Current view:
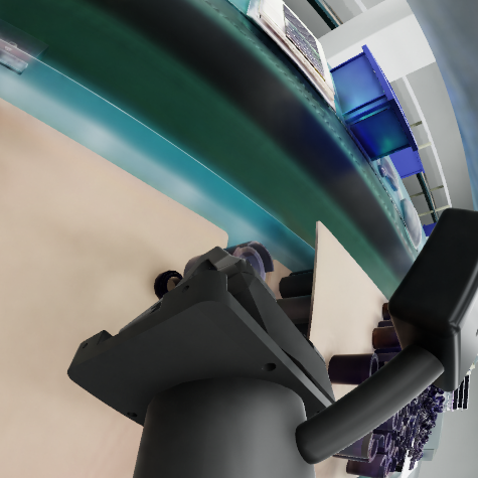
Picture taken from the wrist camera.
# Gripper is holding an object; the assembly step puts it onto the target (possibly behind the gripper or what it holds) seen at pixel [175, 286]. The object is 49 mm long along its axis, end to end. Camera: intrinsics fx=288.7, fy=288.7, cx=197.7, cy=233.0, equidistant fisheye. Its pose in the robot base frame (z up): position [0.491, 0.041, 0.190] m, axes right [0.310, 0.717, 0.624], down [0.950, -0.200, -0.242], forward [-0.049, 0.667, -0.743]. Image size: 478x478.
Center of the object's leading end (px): (200, 278)
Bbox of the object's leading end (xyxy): [182, 256, 217, 300]
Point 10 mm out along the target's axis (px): (183, 284)
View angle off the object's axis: 41°
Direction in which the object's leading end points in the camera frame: [-0.64, 0.23, 0.74]
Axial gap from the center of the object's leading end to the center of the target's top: 27 mm
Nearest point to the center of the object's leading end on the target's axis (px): (198, 282)
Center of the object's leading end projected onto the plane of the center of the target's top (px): (178, 282)
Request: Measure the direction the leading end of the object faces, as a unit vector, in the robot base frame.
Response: [-0.01, -0.01, -1.00]
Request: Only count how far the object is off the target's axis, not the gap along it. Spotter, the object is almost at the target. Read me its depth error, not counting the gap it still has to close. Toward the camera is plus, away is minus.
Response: -3 mm
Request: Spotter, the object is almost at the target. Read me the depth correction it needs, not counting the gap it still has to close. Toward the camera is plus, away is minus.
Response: +3 mm
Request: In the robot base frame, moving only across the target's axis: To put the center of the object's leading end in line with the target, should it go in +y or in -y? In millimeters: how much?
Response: -y, 3 mm
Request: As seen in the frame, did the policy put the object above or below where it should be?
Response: Above
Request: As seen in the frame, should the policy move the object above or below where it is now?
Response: Below
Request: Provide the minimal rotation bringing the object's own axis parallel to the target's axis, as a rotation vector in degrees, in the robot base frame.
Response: [1, -1, 0]
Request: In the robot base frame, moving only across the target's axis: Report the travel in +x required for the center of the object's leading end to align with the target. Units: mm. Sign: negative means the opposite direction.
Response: 2
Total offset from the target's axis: 4 mm
